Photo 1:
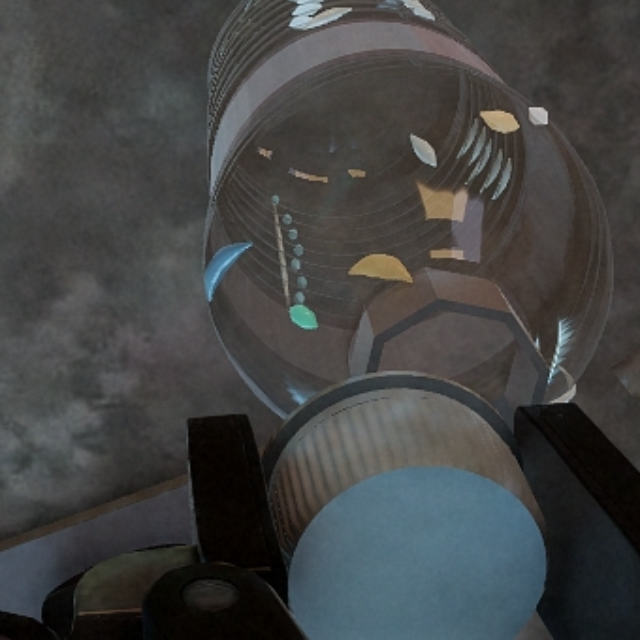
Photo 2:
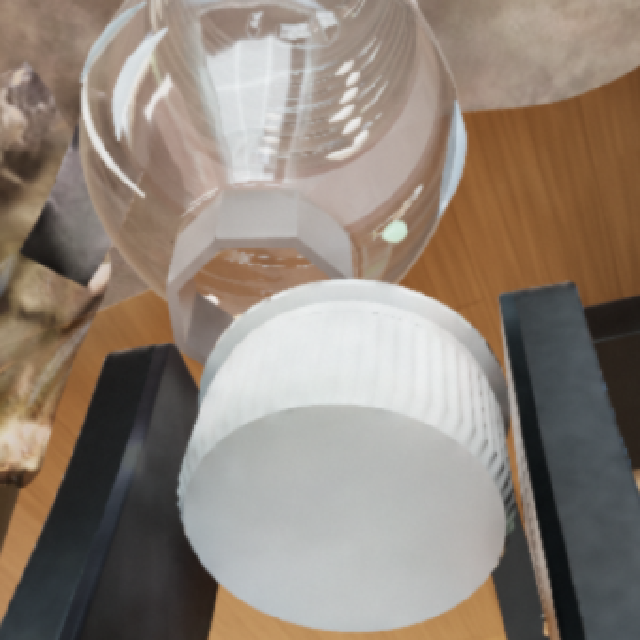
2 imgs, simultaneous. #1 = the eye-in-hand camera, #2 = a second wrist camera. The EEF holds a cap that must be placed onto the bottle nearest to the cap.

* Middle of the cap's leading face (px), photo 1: (387, 488)
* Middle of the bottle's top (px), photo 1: (453, 388)
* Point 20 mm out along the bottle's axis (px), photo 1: (482, 461)
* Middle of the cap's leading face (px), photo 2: (353, 412)
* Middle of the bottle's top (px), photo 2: (262, 316)
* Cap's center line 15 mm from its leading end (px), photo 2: (344, 525)
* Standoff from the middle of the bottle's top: 22 mm
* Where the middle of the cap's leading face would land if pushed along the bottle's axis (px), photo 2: (344, 285)
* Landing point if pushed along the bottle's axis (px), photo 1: (366, 404)

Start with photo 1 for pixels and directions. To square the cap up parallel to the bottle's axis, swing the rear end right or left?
Left

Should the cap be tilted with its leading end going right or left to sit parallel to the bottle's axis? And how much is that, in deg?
Right, 2°

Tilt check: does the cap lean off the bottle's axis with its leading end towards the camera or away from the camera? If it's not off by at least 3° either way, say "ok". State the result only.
Towards

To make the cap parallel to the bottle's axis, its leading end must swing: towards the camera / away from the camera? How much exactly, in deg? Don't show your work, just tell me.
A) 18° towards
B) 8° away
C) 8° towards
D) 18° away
B
